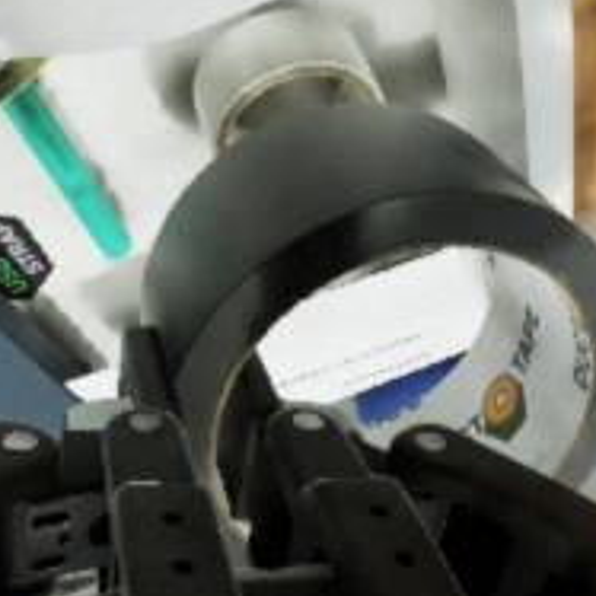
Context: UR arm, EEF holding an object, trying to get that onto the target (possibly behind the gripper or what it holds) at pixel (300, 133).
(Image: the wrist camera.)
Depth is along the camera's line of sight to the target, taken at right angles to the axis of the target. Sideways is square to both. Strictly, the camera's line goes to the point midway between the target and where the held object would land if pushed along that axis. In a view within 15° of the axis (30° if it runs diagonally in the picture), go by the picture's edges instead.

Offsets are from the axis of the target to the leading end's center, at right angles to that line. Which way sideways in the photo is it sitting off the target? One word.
left
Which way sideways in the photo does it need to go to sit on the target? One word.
right
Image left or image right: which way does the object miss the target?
Image left
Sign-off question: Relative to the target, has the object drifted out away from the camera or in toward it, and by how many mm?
Out away from the camera, 5 mm
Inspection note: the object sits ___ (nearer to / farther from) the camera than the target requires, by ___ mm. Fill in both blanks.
Farther from, 5 mm
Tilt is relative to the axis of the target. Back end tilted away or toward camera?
toward
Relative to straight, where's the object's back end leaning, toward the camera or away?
It's leaning toward the camera.
